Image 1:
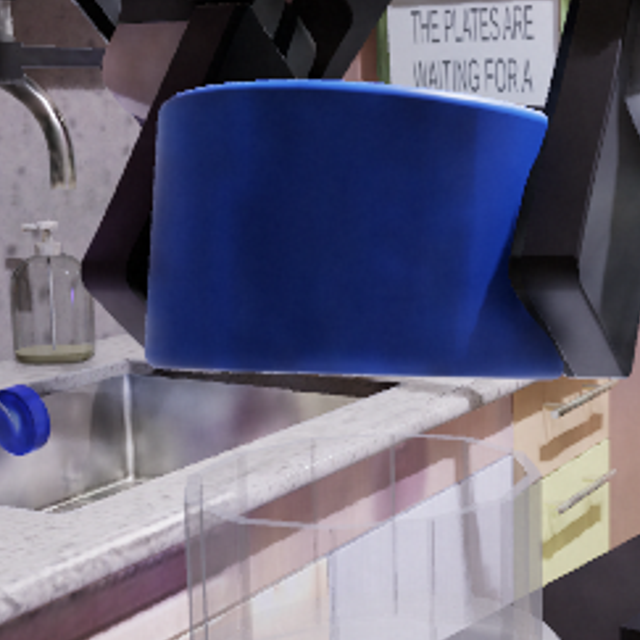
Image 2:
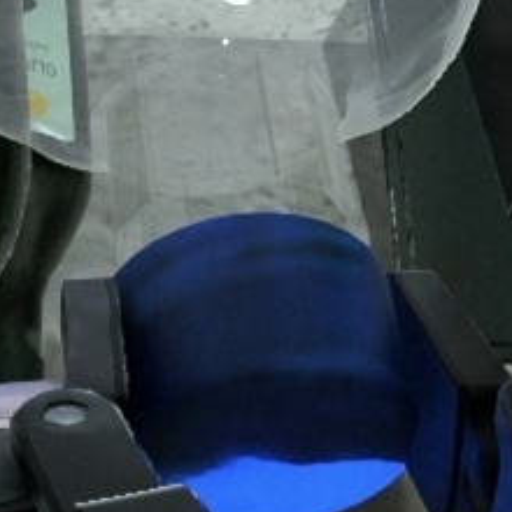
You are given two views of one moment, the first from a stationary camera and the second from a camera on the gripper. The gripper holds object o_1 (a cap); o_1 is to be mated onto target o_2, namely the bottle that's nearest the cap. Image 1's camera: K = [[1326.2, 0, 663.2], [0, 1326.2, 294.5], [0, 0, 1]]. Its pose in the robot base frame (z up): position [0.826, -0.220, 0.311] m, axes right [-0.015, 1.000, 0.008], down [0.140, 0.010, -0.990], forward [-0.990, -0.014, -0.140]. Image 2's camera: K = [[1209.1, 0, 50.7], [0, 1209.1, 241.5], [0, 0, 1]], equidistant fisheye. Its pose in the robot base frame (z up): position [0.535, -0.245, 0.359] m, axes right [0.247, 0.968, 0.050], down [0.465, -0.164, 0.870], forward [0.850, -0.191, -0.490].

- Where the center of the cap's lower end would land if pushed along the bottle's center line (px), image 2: (234, 240)
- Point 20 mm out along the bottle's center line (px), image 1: (361, 284)
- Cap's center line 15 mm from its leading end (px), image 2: (255, 391)
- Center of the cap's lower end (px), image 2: (243, 305)
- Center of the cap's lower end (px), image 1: (361, 374)
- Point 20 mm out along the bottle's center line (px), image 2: (252, 363)
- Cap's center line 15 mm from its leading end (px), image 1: (367, 229)
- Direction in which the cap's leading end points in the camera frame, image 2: [-0.02, -0.76, 0.65]
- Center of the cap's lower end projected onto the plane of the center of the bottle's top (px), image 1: (363, 475)
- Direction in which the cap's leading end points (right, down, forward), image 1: [-0.03, 1.00, -0.06]
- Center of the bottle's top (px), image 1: (365, 474)

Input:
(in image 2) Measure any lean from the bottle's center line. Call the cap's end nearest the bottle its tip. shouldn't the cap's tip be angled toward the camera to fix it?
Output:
yes

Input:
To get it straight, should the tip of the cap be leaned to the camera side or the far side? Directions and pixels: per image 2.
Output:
Lean it 12° to the camera side.
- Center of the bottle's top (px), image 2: (235, 239)
